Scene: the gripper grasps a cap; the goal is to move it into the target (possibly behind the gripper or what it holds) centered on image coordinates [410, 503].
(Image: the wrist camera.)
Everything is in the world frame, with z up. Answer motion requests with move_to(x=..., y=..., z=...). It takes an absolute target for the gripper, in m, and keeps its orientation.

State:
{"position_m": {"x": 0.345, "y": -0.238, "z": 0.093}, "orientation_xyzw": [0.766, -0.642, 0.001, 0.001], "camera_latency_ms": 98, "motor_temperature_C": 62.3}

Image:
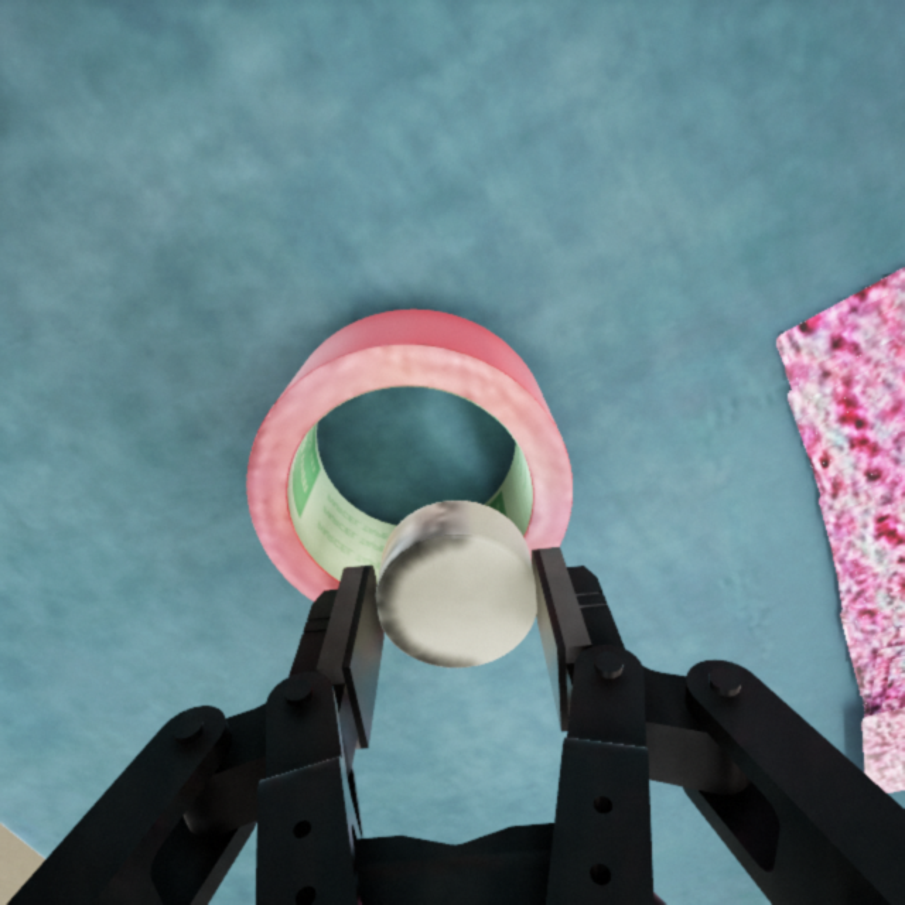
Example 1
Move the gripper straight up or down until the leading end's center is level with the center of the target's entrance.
move_to(x=0.345, y=-0.238, z=0.068)
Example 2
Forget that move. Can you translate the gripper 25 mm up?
move_to(x=0.345, y=-0.238, z=0.118)
